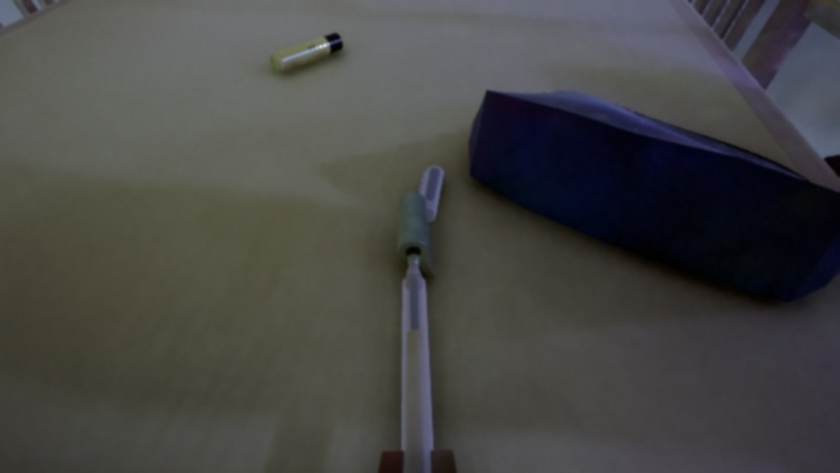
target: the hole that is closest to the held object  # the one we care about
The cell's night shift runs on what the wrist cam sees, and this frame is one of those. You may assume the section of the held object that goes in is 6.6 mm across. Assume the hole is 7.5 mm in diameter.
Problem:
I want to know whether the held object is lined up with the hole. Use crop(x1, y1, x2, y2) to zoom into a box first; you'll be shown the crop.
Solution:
crop(350, 210, 490, 350)
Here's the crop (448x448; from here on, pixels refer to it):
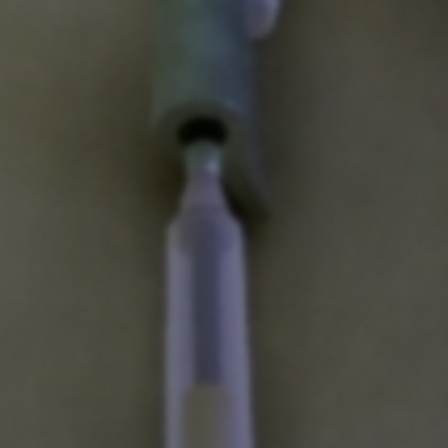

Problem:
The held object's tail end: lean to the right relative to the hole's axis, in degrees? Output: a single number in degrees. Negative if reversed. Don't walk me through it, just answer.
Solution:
+0.1

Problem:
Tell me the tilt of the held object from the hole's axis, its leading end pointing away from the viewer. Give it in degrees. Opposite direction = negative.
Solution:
+3.2

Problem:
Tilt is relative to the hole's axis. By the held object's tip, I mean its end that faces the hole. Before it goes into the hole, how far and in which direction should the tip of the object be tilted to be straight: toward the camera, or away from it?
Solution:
3.2° toward the camera

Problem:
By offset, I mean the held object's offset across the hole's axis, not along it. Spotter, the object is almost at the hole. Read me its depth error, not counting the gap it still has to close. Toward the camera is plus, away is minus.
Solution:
-1.8 mm

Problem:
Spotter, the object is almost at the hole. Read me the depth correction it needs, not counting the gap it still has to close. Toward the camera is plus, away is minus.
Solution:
+1.8 mm

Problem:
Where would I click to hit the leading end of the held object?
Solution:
(202, 153)

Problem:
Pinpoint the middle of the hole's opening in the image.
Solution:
(202, 134)

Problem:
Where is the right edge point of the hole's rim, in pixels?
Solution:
(228, 133)

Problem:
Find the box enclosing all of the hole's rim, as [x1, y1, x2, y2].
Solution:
[176, 116, 227, 151]

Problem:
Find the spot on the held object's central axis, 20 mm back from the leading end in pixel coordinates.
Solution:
(205, 255)

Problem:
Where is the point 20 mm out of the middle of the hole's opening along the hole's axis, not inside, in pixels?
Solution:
(204, 240)

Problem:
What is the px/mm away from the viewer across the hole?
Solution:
4.7

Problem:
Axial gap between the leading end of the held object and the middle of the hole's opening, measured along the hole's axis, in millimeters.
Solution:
2.1 mm

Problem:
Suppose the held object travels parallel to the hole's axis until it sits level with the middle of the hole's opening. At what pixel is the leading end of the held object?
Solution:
(202, 142)

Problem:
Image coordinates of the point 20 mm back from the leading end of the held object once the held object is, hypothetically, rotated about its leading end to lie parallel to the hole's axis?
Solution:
(204, 260)
